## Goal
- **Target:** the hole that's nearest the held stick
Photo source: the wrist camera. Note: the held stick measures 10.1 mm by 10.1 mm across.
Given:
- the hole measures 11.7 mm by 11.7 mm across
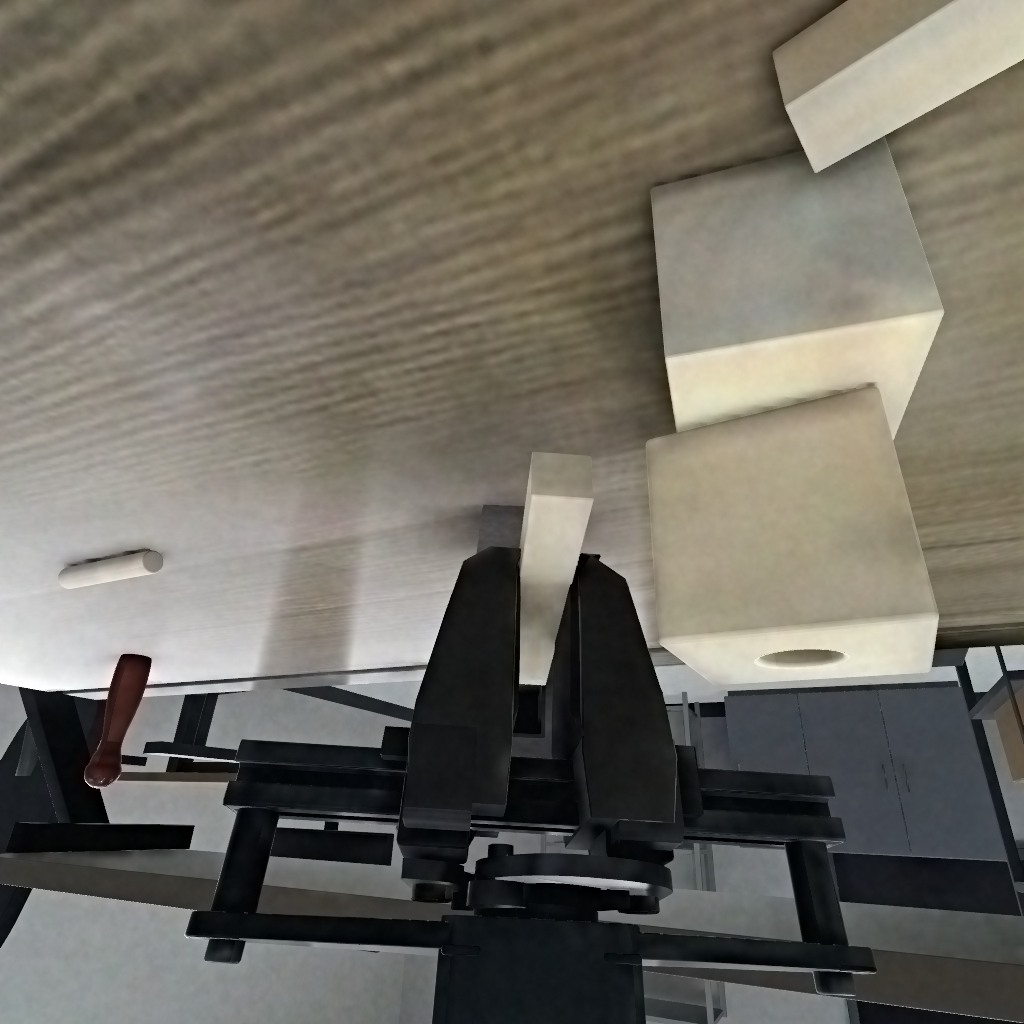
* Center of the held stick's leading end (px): (525, 665)
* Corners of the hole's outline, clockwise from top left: (495, 683), (541, 685), (541, 734), (493, 732)
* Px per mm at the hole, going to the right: 4.1
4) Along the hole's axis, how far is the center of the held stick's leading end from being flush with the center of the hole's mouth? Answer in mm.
Can't tell exactly from nearly end-on: roughly 0 to 13 mm. A look from the side would help.
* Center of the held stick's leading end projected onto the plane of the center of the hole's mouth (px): (524, 669)
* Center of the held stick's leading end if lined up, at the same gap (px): (518, 705)
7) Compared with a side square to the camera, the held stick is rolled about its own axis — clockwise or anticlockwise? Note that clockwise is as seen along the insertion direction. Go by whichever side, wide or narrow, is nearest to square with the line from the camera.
Anticlockwise
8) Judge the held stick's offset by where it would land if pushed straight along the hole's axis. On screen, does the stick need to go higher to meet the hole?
No
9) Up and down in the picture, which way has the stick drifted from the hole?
Up
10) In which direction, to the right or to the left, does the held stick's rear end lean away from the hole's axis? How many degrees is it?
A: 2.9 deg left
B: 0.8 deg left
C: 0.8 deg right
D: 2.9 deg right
D
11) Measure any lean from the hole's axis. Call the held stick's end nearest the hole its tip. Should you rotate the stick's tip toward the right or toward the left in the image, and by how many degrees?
Toward the right, 2.9°
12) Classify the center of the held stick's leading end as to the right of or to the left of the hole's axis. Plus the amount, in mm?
Right, 2 mm
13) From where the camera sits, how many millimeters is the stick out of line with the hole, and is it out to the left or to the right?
2 mm, to the right
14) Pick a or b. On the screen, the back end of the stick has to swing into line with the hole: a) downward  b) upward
a
